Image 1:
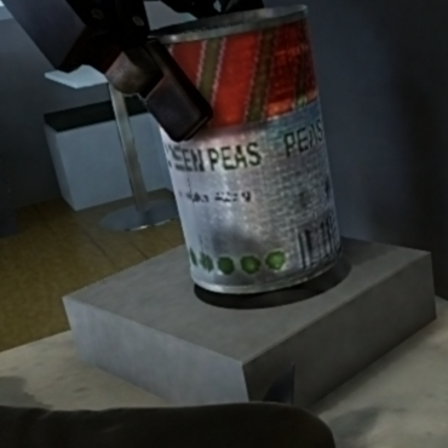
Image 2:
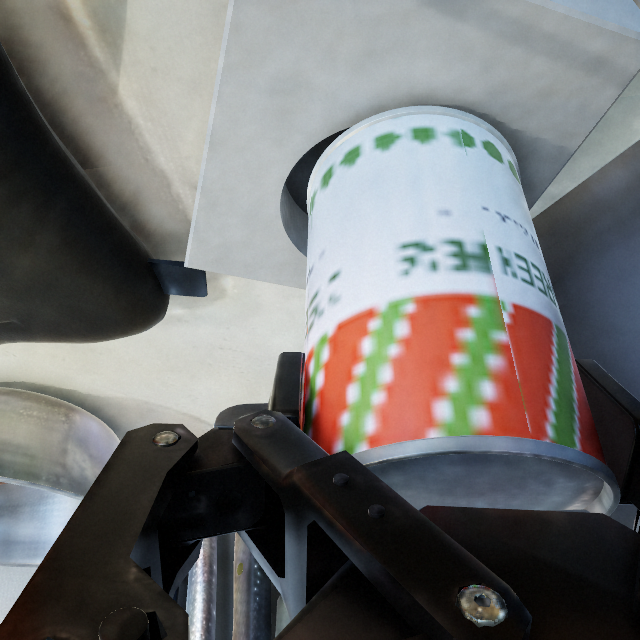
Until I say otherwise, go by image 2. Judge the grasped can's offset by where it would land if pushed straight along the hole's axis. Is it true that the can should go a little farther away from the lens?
Yes
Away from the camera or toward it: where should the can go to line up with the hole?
Away from it
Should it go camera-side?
No.
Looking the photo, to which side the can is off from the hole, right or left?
Right
